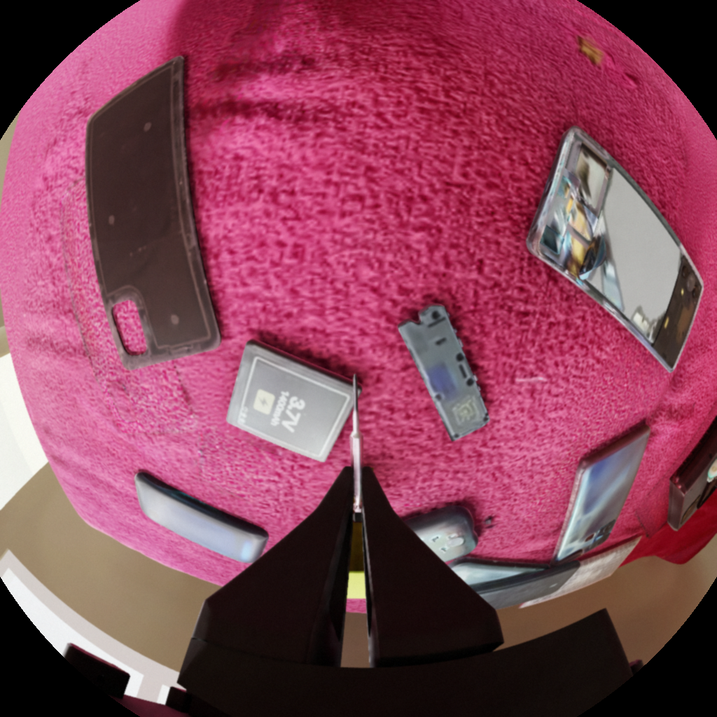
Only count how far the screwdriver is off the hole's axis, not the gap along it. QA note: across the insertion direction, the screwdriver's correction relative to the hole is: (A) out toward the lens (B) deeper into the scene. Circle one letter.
B
